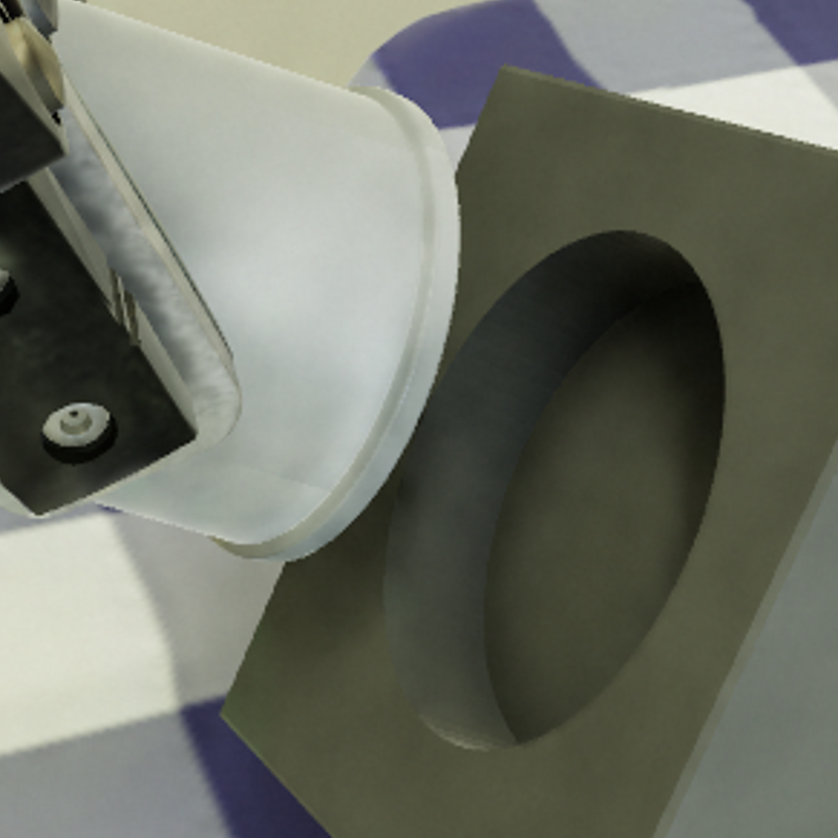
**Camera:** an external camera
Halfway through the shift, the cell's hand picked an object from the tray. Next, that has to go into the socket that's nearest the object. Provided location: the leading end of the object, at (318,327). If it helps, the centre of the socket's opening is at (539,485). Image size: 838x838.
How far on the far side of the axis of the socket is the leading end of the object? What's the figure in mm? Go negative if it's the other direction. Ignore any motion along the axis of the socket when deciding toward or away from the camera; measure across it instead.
20.3
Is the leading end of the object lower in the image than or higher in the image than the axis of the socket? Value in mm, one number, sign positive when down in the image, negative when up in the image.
-6.0
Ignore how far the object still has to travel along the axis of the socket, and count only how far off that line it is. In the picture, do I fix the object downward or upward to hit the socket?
Fix it downward in the picture.
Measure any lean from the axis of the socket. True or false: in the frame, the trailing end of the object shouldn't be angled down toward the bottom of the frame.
True
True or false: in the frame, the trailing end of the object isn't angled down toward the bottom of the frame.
False
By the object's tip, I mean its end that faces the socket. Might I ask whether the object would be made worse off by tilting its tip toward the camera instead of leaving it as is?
No
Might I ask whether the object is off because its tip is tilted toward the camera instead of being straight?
No
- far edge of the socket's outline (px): (416,433)
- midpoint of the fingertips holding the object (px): (96,307)
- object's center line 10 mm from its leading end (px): (225,298)
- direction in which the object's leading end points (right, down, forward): [0.80, 0.20, 0.57]
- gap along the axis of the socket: 16.1 mm
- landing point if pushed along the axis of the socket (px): (457,384)
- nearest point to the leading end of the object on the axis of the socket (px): (391,428)
